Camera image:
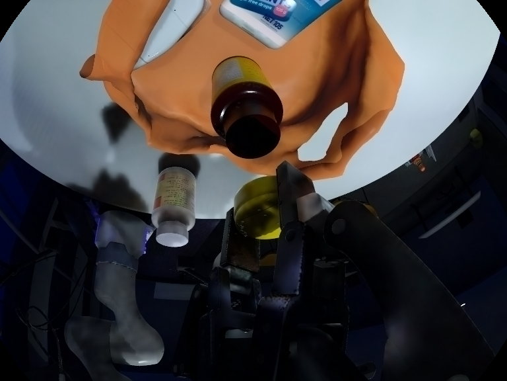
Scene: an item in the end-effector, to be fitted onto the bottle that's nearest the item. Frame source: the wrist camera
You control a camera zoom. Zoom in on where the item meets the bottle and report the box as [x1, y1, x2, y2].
[160, 70, 350, 260]
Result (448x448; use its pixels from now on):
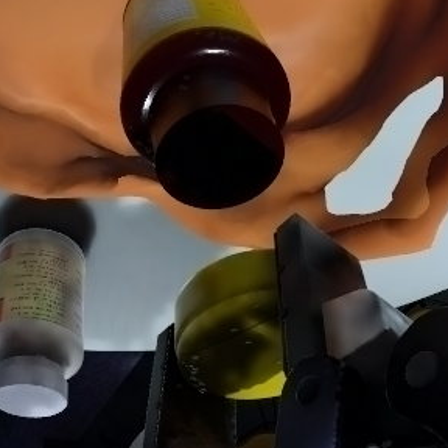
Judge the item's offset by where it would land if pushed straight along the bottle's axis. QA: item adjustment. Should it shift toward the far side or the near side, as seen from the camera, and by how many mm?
Near side, 22 mm
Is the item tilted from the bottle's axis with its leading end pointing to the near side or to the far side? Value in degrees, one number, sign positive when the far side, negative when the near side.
3
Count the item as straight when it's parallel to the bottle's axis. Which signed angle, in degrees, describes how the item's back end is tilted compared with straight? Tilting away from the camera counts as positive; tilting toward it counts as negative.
-3°
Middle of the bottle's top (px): (220, 161)
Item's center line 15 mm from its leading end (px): (267, 360)
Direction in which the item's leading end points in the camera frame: [-0.10, -0.75, 0.65]
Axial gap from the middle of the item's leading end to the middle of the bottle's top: 30 mm
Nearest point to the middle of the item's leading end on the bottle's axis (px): (243, 249)
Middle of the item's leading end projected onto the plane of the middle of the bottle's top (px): (235, 220)
